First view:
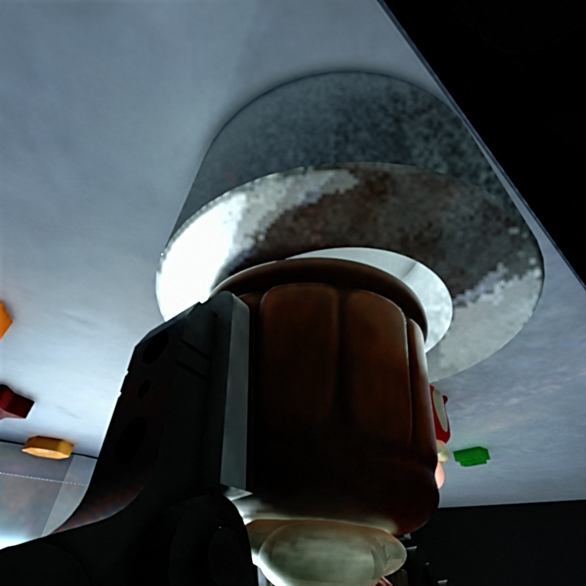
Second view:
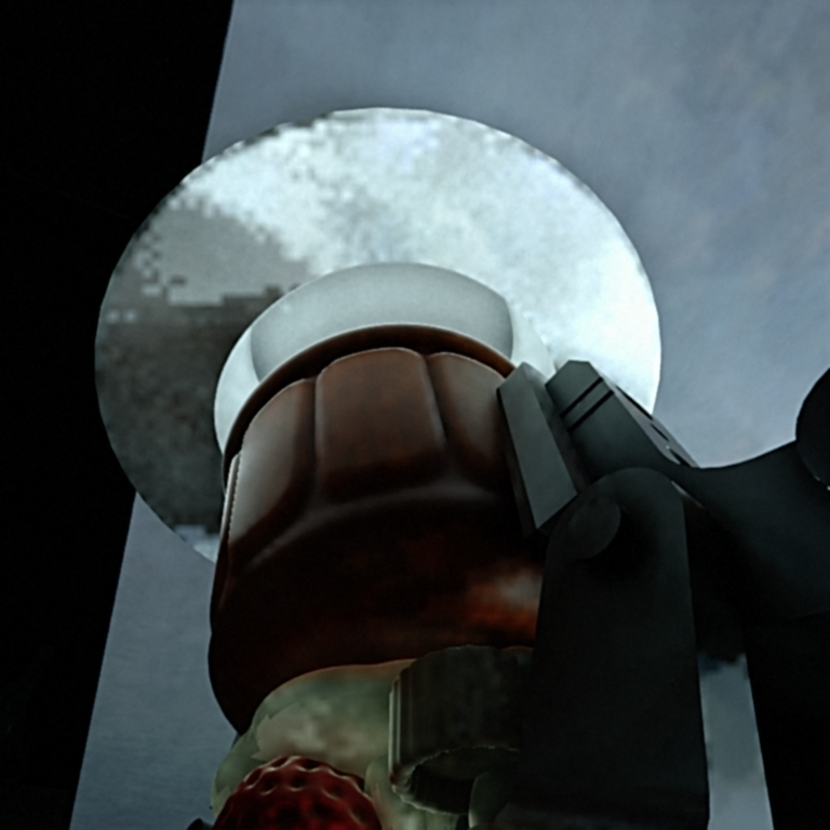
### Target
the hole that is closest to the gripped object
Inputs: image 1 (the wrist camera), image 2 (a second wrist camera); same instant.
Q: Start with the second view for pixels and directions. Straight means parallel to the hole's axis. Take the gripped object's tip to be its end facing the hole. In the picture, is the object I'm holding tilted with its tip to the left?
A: Yes
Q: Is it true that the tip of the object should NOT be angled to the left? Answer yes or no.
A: yes
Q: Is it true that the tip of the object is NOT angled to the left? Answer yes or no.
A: no
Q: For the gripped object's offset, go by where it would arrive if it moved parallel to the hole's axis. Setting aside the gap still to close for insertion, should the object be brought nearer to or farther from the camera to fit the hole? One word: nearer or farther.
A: nearer
